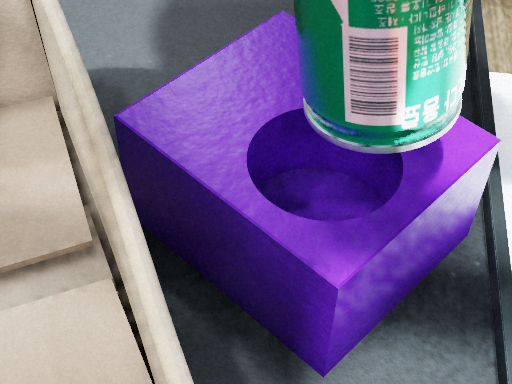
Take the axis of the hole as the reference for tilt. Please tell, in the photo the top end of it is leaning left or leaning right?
left

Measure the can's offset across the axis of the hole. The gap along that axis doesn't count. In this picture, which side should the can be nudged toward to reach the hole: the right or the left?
It should be nudged toward the left.

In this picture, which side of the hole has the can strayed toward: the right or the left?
It has strayed toward the right.

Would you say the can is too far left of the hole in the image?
No

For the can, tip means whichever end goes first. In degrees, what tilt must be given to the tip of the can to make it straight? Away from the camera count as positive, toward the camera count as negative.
+3°

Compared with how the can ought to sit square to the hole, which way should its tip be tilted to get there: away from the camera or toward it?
Away from the camera

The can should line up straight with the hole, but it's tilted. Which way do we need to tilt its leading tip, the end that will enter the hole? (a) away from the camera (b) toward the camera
a

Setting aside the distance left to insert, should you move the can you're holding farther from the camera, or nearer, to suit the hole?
Nearer

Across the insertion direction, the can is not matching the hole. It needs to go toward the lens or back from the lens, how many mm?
Toward the lens, 4.9 mm.
